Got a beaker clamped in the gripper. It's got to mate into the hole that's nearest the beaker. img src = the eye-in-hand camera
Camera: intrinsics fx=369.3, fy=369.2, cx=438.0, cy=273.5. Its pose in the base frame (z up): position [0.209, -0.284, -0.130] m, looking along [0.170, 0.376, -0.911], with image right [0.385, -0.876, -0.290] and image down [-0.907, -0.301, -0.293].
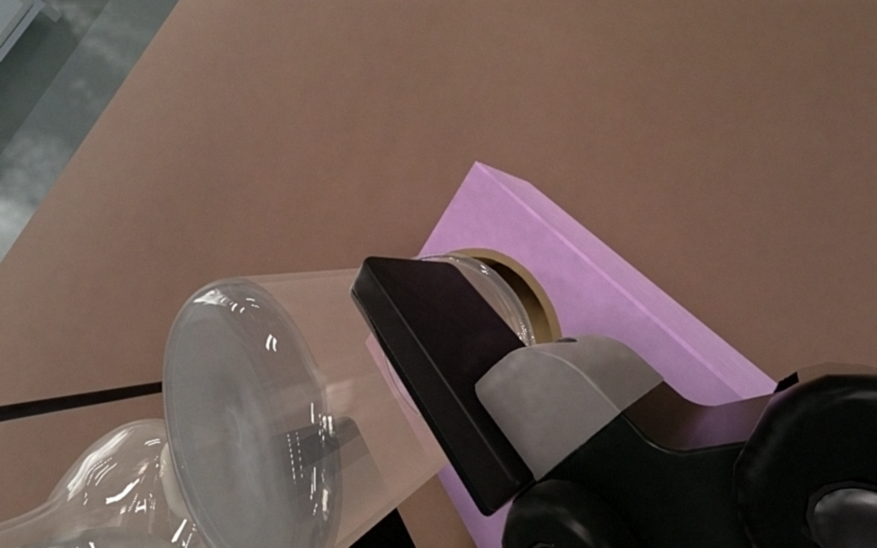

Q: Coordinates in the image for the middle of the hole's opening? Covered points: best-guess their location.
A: (471, 341)
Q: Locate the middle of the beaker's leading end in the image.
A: (448, 343)
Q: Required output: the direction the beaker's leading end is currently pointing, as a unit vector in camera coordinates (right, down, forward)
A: [0.59, -0.07, 0.80]
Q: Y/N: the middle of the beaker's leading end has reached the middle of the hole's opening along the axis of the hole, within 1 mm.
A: No
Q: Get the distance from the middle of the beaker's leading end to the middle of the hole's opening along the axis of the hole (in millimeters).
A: 10.9 mm
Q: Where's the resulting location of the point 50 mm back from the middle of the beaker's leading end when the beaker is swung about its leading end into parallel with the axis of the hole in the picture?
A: (250, 373)
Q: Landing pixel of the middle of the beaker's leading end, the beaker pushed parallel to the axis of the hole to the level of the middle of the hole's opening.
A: (473, 339)
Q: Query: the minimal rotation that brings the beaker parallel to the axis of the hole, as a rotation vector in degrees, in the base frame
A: [-8, 3, -4]
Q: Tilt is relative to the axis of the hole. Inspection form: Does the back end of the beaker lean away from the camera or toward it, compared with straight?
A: The back end leans 6° toward the camera.
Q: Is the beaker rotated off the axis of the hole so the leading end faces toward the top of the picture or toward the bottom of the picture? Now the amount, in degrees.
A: Up, 7°
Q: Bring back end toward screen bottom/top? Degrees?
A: Toward screen top, 7°
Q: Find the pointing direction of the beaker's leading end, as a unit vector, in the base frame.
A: [0.42, -0.20, -0.88]
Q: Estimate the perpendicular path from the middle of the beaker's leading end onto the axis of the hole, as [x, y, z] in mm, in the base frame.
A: [-0.9, 0.3, -0.5]
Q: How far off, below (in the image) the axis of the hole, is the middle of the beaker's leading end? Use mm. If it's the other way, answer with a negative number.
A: -0.6
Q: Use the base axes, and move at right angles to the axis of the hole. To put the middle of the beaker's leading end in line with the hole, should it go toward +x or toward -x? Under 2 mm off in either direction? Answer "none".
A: none
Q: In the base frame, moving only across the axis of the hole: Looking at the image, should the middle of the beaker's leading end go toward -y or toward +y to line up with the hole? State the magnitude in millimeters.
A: +y, 0.3 mm
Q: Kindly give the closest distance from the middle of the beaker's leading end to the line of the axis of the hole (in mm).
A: 1.1 mm
